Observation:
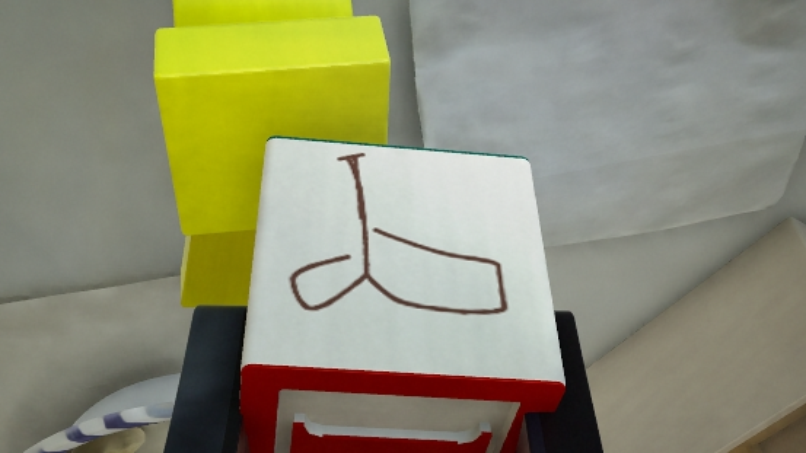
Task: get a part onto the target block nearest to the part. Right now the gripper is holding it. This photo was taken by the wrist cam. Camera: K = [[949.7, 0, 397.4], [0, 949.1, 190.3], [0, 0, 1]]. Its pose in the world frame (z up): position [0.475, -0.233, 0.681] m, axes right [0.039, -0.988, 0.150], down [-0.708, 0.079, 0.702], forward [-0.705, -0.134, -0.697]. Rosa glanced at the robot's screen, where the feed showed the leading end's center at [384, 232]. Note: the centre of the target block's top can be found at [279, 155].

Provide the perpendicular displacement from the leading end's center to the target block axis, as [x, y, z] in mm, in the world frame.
[-0.9, 11.8, 0.0]
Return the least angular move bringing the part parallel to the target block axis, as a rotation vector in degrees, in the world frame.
[8, 2, 0]
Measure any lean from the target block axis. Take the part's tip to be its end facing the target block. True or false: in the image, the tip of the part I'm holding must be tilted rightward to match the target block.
False
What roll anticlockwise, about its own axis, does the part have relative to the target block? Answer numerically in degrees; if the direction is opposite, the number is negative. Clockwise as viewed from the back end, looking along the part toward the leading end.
-5
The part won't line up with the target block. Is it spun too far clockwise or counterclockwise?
It's spun 5° too far clockwise.
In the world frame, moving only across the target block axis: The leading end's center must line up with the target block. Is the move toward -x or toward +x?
-x
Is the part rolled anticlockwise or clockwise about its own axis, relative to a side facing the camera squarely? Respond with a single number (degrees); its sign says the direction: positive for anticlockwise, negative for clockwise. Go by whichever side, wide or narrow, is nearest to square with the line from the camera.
-7
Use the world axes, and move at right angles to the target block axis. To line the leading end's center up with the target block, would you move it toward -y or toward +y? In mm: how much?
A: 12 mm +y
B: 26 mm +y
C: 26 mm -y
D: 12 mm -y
A
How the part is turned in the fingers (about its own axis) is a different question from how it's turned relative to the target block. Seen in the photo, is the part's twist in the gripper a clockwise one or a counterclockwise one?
It's a clockwise twist.
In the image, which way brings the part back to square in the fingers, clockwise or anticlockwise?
anticlockwise
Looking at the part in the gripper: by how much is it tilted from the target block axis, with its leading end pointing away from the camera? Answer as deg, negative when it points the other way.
-1
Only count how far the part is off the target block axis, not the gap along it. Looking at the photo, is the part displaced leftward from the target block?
No
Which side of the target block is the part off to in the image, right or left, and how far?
Right, 12 mm
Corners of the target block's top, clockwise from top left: [151, 74], [392, 60], [385, 221], [181, 239]
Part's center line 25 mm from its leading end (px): [386, 413]
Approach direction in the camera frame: [-0.15, -0.70, 0.70]
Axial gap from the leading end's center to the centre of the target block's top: 16 mm
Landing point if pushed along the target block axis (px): [367, 144]
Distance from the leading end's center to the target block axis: 12 mm
